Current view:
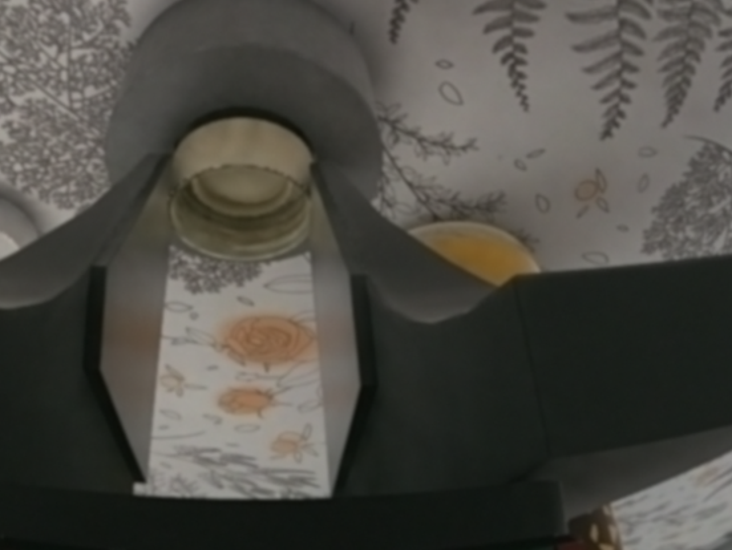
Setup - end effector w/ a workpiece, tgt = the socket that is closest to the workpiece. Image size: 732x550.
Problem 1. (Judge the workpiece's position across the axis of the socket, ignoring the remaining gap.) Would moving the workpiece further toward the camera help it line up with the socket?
No

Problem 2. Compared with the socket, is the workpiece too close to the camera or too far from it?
Too close

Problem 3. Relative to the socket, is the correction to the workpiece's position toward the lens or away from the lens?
Away from the lens

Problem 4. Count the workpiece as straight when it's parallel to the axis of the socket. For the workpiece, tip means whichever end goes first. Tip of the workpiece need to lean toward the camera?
No

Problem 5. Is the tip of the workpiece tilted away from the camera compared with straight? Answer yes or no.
no

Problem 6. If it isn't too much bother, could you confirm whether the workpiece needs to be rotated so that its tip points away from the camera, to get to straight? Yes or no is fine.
Yes
